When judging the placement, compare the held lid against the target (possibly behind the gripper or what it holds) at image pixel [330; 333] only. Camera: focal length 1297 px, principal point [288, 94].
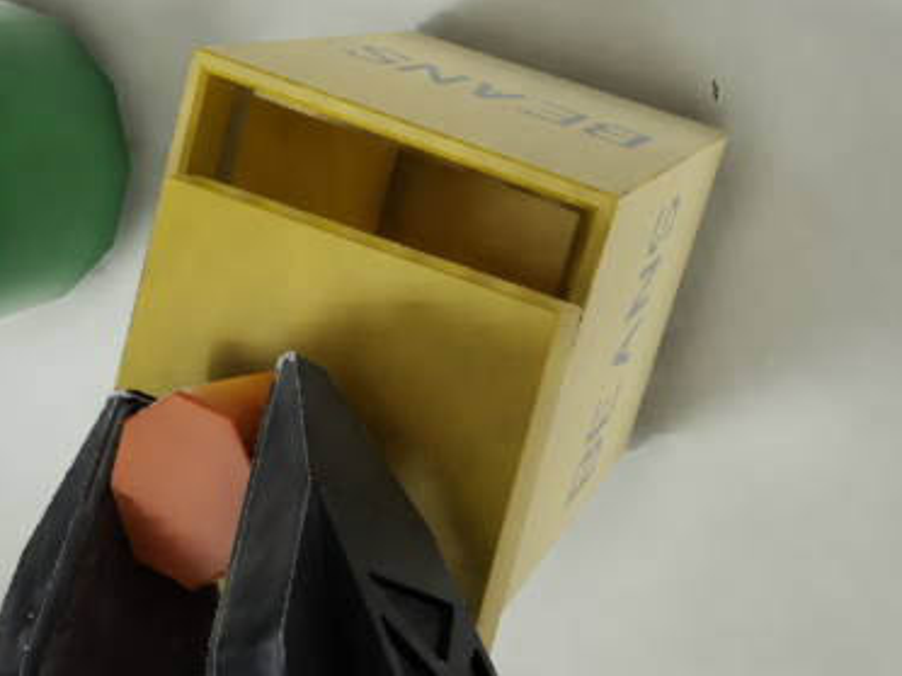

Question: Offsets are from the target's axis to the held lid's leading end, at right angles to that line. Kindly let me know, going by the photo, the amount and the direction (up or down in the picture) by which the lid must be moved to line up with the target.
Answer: Up, 9.0 mm
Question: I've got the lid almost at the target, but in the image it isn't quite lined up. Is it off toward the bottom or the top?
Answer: bottom
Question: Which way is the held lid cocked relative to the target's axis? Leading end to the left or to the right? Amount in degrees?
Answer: Right, 4.4 deg
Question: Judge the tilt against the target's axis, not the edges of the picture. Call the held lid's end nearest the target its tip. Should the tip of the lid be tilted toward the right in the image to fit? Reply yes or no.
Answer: no
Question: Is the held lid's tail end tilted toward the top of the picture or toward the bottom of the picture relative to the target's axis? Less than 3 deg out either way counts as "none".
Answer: Up
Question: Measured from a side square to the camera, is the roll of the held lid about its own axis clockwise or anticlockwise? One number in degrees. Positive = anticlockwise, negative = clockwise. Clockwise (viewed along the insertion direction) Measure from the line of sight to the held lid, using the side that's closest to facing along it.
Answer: -35.5
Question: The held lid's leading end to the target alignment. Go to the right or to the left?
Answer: Left
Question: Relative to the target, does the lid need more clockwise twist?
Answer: Yes.
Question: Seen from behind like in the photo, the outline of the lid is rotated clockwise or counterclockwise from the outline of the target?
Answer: counterclockwise
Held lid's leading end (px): [329, 445]
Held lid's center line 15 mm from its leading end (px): [250, 469]
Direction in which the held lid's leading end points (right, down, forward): [0.53, 0.08, 0.85]
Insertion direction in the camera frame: [0.47, -0.07, 0.88]
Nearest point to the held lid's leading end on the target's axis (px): [289, 355]
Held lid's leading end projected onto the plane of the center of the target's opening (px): [368, 417]
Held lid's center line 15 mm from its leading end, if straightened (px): [259, 494]
